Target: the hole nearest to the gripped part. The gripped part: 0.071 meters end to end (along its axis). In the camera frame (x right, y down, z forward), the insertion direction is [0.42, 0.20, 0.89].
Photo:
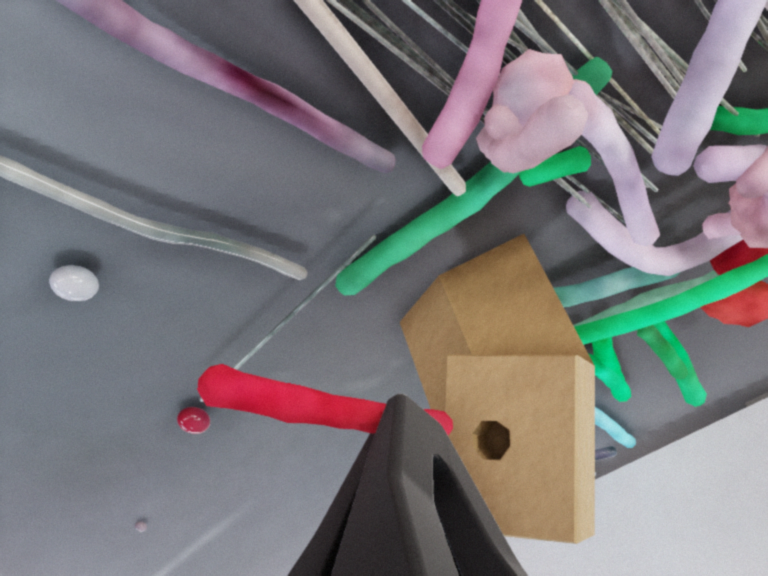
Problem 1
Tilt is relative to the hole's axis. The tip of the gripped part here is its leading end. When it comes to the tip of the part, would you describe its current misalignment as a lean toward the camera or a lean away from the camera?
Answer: Toward

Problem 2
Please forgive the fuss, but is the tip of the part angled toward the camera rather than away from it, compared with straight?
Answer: Yes

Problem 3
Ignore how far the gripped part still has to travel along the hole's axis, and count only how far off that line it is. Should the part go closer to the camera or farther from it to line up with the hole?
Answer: Closer

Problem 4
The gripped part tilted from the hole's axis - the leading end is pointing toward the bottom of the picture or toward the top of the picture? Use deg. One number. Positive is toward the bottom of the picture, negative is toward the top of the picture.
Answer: 1.7

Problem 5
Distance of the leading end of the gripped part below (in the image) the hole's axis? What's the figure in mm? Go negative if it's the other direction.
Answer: -2

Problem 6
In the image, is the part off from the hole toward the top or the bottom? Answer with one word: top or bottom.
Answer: top
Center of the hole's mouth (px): (491, 439)
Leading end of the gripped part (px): (445, 425)
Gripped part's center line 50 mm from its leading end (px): (297, 399)
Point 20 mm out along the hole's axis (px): (462, 437)
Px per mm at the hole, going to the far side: 4.2
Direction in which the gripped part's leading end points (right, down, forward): [0.57, 0.23, 0.79]
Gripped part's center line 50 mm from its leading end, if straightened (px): (340, 412)
